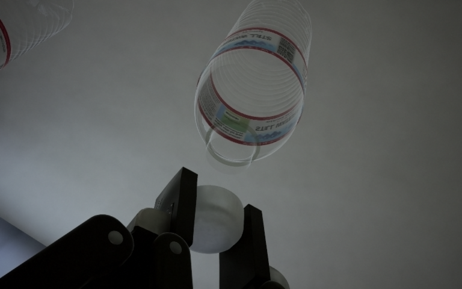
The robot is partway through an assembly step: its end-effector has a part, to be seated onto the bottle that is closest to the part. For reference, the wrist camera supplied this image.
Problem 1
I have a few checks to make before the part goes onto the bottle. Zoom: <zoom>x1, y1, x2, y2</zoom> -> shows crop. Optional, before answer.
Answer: <zoom>150, 100, 300, 250</zoom>
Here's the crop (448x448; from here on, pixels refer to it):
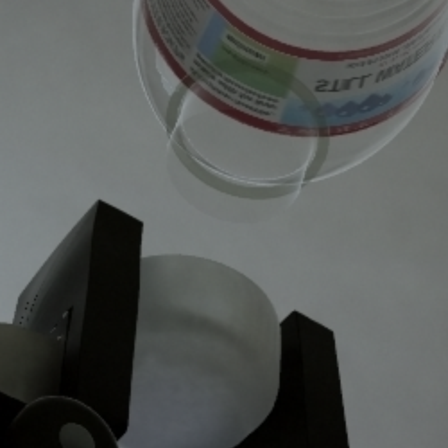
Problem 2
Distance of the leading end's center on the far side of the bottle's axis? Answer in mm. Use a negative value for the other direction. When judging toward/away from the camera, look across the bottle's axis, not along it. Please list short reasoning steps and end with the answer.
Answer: Leading end at [176, 330], bottle at [233, 168]
Gap along the axis ≈ 35.2 mm
Pushed straight on, it lands at [231, 178]
Its miss has a component of 10.2 px away from the camera
Scale that way ≈ 4.9 px/mm
Offset = 10.2 / 4.9 = 2.1 mm
Answer: 2.1
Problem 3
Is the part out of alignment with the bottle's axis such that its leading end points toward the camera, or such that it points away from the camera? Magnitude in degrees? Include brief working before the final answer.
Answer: If it were straight, the part would be seen about 47° from end-on
It's seen about 44° from end-on
Its back end leans 47 - 44 = 3° toward the camera, so its leading end points away from the camera
Answer: away, 3 deg
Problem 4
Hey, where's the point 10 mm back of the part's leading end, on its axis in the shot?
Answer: [172, 385]
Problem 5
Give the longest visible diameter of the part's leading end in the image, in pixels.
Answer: 207 px
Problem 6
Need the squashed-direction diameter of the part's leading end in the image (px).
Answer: 150 px
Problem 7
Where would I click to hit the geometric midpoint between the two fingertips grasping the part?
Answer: [178, 307]
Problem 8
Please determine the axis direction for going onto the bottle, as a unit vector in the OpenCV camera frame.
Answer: [0.21, -0.56, 0.80]
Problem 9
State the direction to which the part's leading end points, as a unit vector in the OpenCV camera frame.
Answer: [0.01, -0.57, 0.82]
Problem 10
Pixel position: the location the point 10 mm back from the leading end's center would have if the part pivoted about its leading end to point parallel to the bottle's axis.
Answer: [157, 384]
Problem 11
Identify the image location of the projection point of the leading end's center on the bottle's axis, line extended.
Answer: [177, 319]
